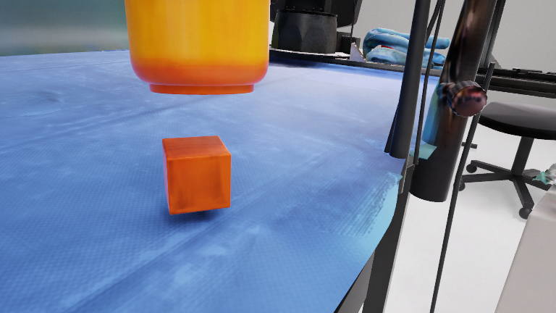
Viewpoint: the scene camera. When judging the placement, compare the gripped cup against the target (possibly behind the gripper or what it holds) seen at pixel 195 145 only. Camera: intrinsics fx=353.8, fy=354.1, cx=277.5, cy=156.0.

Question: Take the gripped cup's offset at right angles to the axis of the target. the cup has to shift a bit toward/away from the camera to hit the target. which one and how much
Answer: away, 8 mm

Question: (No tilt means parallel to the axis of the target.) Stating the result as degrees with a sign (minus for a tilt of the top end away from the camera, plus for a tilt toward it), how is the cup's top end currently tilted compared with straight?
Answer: -7.6°

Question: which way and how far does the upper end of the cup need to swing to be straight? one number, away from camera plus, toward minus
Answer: -7.6°

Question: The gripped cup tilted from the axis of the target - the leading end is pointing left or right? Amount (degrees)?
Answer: Right, 0.9 degrees

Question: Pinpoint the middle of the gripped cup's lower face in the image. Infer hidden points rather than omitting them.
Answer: [203, 91]

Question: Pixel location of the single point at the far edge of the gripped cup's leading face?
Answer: [202, 88]

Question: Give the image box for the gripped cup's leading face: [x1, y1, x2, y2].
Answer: [149, 88, 253, 94]

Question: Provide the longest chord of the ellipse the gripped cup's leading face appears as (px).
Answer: 104 px

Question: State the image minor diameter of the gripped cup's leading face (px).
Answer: 7 px

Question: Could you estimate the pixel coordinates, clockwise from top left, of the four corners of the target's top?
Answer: [161, 137], [219, 134], [232, 153], [165, 158]

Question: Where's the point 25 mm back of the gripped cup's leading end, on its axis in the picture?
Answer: [200, 20]

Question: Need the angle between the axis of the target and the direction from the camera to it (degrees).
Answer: 70.1 degrees

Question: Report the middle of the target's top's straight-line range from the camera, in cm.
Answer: 15.3 cm

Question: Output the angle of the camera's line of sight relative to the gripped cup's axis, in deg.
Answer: 86.2 degrees

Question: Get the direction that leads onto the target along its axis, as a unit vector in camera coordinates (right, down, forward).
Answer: [-0.06, 0.93, 0.36]

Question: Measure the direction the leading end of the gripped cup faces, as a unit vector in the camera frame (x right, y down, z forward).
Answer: [-0.02, 0.97, 0.24]

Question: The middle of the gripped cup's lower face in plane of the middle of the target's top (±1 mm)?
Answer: No

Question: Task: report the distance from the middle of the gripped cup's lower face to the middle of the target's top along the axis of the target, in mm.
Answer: 25 mm

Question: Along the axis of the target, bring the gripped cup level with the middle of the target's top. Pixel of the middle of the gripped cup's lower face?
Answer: [204, 152]
